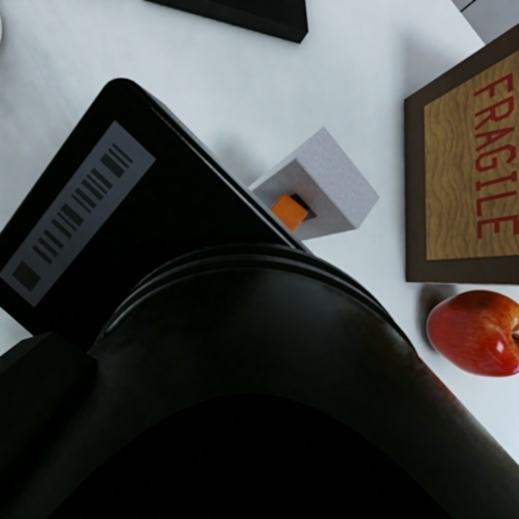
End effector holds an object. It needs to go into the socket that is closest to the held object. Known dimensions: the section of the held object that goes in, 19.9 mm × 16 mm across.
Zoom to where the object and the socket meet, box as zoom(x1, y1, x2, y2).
zoom(240, 150, 340, 250)
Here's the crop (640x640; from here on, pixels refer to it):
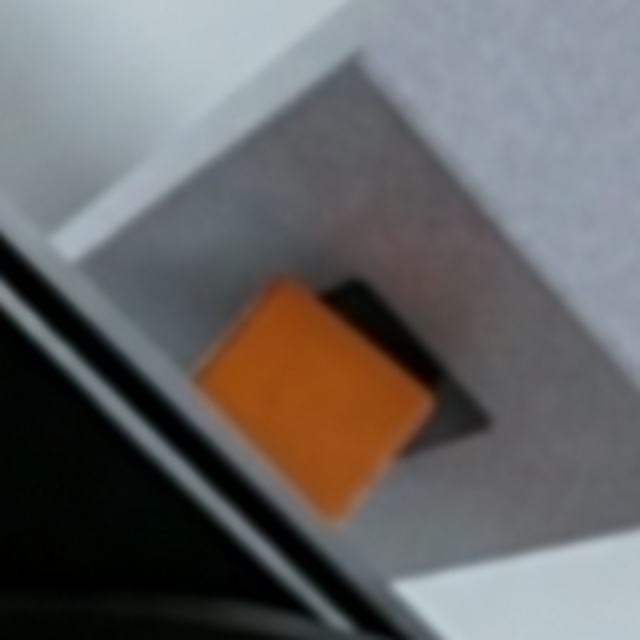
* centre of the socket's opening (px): [361, 379]
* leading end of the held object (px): [326, 378]
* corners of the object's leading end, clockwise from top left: [285, 264], [443, 394], [362, 477], [223, 363]
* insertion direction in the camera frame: [0.59, -0.74, 0.31]
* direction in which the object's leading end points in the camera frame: [0.60, -0.75, 0.28]
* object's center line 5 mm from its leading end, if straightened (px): [292, 419]
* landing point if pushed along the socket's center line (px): [341, 359]

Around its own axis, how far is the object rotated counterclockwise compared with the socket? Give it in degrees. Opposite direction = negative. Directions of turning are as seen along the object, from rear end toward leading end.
15
